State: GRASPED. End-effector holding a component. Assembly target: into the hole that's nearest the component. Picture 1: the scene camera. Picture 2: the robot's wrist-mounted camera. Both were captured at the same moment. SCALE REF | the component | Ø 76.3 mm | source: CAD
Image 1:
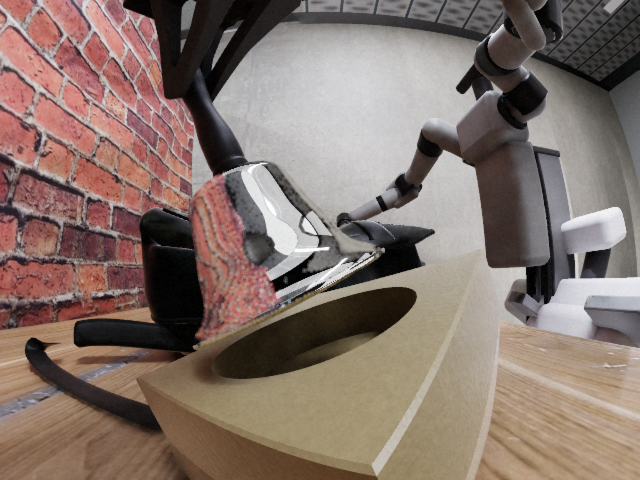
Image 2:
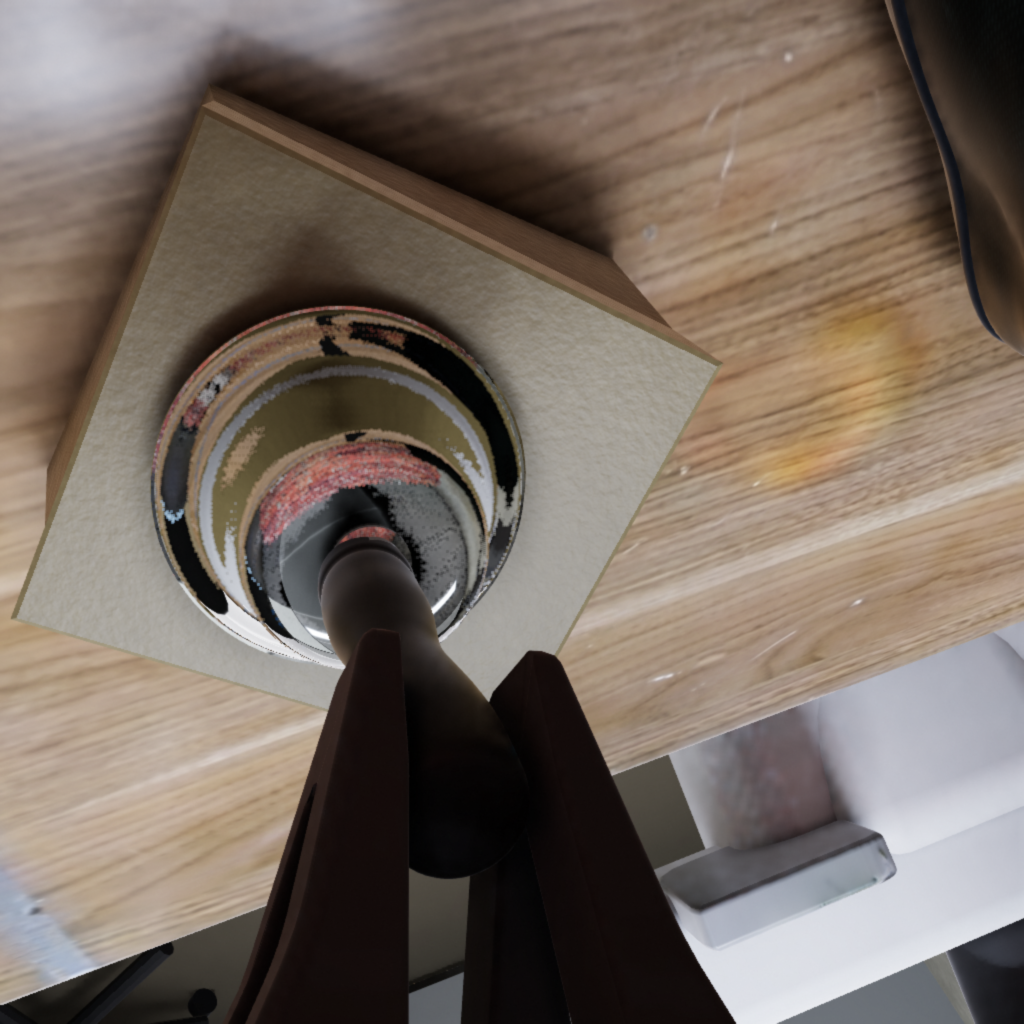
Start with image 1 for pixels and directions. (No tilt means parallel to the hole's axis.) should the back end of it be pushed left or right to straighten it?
right

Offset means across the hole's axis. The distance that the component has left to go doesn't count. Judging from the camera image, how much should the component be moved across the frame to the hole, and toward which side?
4.1 mm toward the right

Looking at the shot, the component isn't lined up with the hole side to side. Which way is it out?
Left

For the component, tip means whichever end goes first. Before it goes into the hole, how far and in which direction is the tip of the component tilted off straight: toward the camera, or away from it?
4.8° toward the camera

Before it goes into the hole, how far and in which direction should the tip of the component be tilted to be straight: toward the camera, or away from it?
4.8° away from the camera
